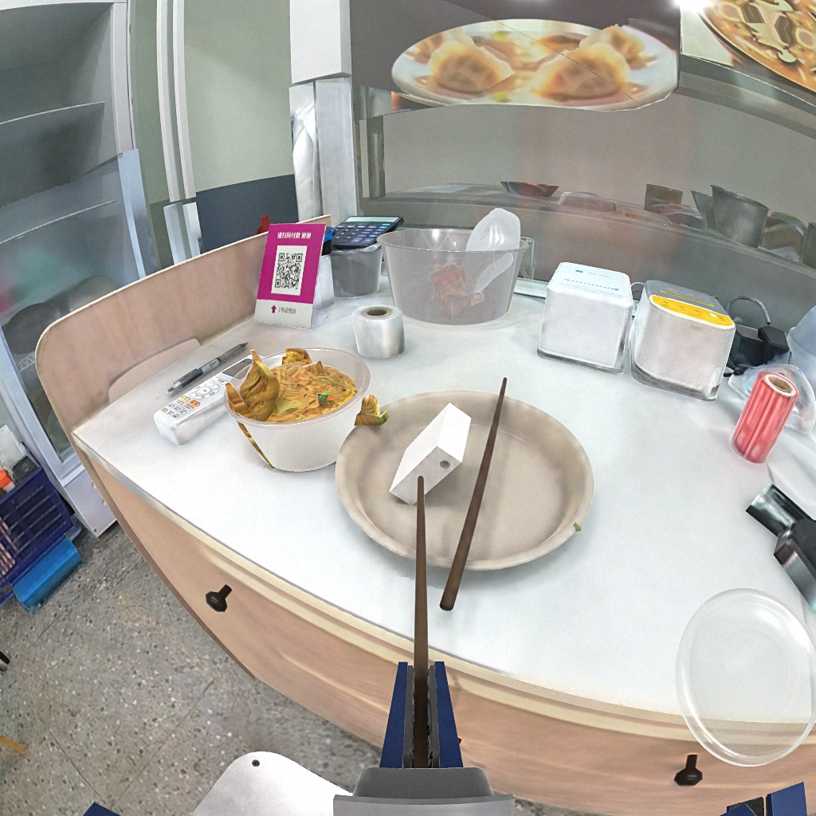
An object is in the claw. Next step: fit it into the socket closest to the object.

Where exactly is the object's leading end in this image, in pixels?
[420, 476]

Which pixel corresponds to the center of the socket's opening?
[444, 464]

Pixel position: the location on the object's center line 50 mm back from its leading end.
[421, 538]

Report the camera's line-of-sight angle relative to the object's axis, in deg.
43.7 degrees

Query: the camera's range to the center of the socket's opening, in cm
26.9 cm

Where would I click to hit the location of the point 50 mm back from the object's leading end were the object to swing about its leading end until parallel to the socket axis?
[400, 537]

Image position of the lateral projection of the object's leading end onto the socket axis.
[441, 477]

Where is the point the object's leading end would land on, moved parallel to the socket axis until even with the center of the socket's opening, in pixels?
[424, 463]

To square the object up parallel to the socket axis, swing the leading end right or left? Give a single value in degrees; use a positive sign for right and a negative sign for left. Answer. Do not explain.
12.7

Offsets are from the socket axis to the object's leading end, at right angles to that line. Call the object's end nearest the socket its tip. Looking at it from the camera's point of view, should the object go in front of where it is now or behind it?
front

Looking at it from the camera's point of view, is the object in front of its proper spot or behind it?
behind

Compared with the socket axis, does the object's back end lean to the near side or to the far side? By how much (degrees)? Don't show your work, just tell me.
Near side, 3.0 degrees

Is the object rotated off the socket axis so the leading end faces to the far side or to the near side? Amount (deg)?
Far side, 3.0 degrees
